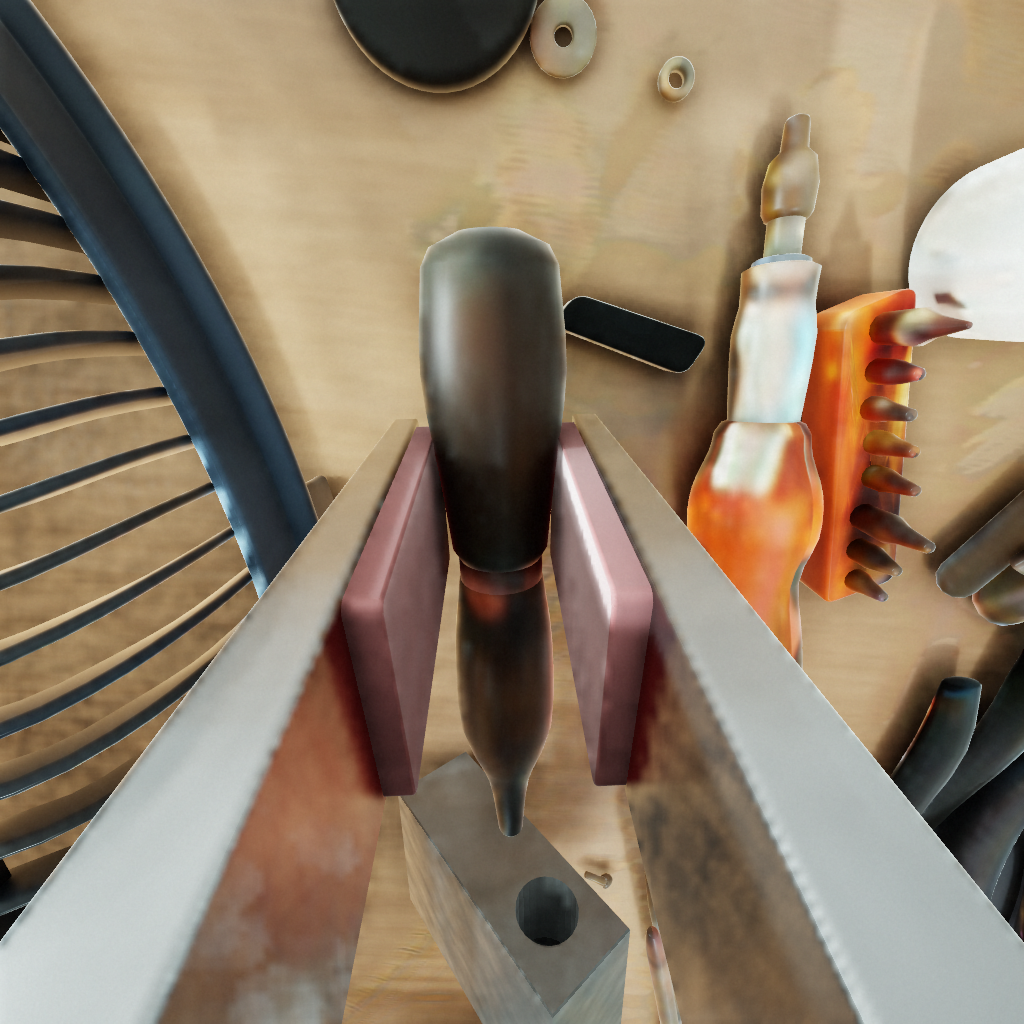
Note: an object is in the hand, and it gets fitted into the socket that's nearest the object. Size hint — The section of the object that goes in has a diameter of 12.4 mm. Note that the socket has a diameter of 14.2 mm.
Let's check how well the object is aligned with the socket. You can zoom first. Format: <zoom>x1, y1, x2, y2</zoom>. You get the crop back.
<zoom>280, 554, 750, 1024</zoom>
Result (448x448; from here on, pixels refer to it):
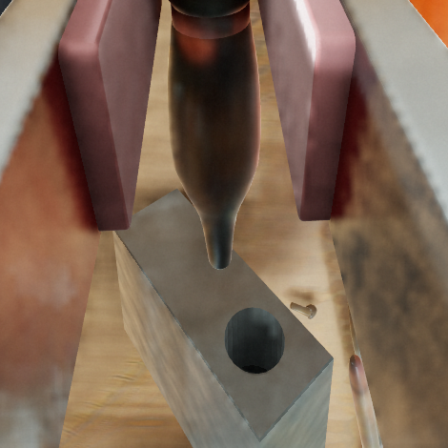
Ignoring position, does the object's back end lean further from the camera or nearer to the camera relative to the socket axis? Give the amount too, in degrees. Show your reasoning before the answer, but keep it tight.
Leading end at (220, 261)
50 mm back along its center line: (212, 57)
If it were straight, that would be at (215, 51)
The difference has a component of 5.3 px nearer to the camera
At about 3.03 px/mm, that's 5.3 / 3.03 = 1.7 mm
Its back end leans asin(1.7 / 50) = 2° that way, so its leading end points further from the camera
Answer: 2 degrees nearer
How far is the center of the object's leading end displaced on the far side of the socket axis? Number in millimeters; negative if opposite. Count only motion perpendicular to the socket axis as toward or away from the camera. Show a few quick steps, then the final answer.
Leading end at (220, 261), socket at (254, 338)
Gap along the axis ≈ 28.7 mm
Pushed straight in, it lands at (221, 353)
Its miss has a component of 15.9 px nearer to the camera
Scale that way ≈ 4.77 px/mm
Offset = 15.9 / 4.77 = 3.3 mm
Answer: -3.3
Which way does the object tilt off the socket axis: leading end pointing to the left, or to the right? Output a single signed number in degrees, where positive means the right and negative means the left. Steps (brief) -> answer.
Leading end at (220, 261)
50 mm back along its center line: (212, 57)
If it were straight, that would be at (215, 51)
The difference has a component of 2.6 px to the left
At about 5.8 px/mm, that's 2.6 / 5.8 = 0.4 mm
Its back end leans asin(0.4 / 50) = 0° that way
Answer: 0
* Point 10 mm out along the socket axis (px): (254, 308)
